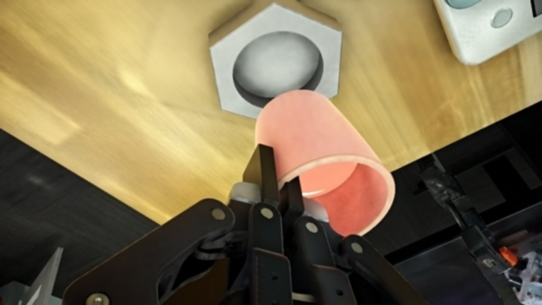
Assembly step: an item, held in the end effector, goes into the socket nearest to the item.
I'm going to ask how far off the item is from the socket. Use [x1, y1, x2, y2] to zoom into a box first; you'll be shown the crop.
[160, 0, 460, 300]
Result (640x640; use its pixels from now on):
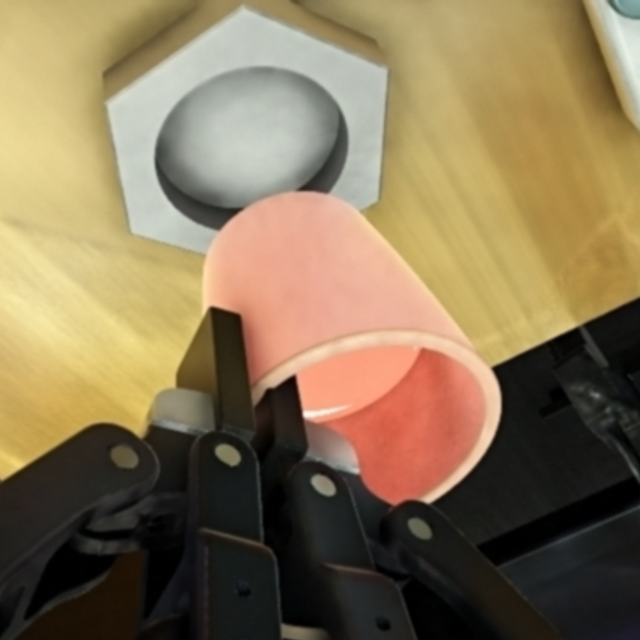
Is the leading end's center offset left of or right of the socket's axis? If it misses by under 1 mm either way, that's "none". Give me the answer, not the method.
right
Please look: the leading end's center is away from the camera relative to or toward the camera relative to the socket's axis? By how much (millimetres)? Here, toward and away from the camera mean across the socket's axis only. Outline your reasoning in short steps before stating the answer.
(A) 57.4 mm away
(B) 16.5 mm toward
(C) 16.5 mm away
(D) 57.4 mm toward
Leading end at (288, 263), socket at (252, 156)
Gap along the axis ≈ 29.0 mm
Pushed straight in, it lands at (271, 199)
Its miss has a component of 46.4 px away from the camera
Scale that way ≈ 2.82 px/mm
Offset = 46.4 / 2.82 = 16.5 mm
Answer: C
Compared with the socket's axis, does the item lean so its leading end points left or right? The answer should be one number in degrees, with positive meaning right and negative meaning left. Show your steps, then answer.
Leading end at (288, 263)
50 mm back along its center line: (339, 392)
If it were straight, that would be at (326, 405)
The difference has a component of 15.2 px right
At about 4.39 px/mm, that's 15.2 / 4.39 = 3.5 mm
Its tail end leans asin(3.5 / 50) = 4° that way, so its leading end points left
Answer: -4
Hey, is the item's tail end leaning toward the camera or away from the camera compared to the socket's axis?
toward
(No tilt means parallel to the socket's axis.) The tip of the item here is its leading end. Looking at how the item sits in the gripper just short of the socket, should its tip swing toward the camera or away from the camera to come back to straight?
Its tip should swing 4° toward the camera.
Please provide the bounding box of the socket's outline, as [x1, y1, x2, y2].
[154, 66, 348, 232]
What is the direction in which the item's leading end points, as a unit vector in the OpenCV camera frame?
[-0.18, -0.64, 0.74]
